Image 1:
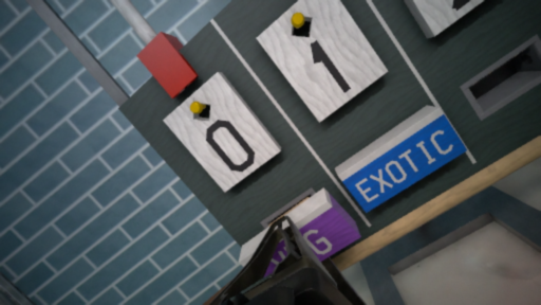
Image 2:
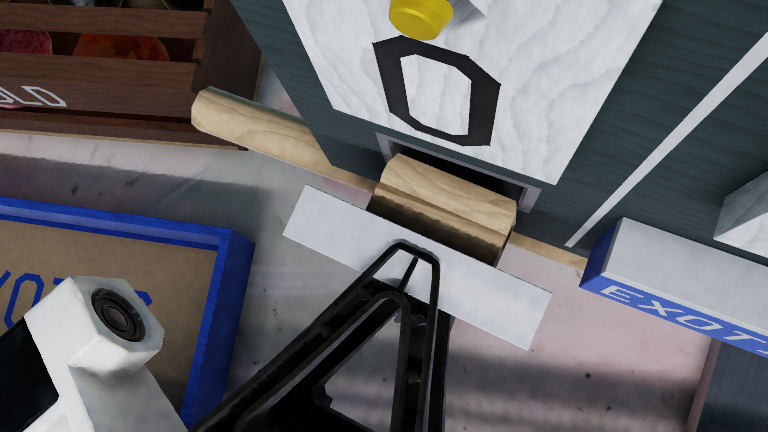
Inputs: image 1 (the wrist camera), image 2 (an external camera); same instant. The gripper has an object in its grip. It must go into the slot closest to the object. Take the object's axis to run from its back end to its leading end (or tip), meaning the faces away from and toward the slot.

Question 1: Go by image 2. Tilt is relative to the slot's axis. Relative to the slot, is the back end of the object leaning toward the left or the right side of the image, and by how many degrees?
Toward the left side, 3 degrees
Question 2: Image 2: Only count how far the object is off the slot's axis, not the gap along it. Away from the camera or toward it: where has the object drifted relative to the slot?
Toward it
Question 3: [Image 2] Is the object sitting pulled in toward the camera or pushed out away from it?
Pulled in toward the camera, 3.0 mm.
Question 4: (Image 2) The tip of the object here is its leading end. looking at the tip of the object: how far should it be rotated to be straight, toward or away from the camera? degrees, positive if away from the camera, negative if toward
+7°
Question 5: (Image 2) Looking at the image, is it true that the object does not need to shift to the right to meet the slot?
Yes
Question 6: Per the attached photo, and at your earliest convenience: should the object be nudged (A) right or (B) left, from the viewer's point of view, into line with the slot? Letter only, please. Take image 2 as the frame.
B
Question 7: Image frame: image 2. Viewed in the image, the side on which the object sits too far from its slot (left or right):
Right
